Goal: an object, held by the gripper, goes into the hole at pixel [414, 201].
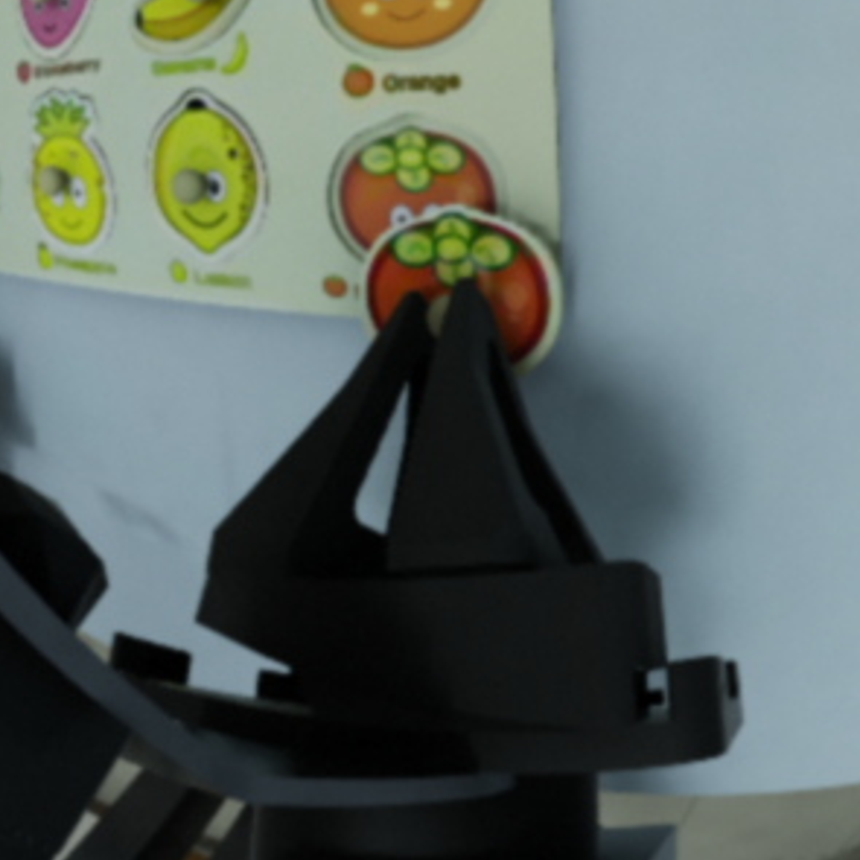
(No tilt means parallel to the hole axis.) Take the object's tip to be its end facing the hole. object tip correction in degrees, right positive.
-4
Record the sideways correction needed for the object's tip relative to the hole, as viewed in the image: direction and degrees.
Left, 4°
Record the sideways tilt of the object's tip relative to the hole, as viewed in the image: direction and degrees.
Right, 4°
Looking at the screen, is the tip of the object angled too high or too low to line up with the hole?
Too low
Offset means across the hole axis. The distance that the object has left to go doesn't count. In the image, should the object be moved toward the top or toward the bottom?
Top
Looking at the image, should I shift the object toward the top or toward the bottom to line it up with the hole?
Shift it toward the top of the image.
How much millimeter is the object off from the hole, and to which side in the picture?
18.2 mm to the right
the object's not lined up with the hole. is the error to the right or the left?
to the right
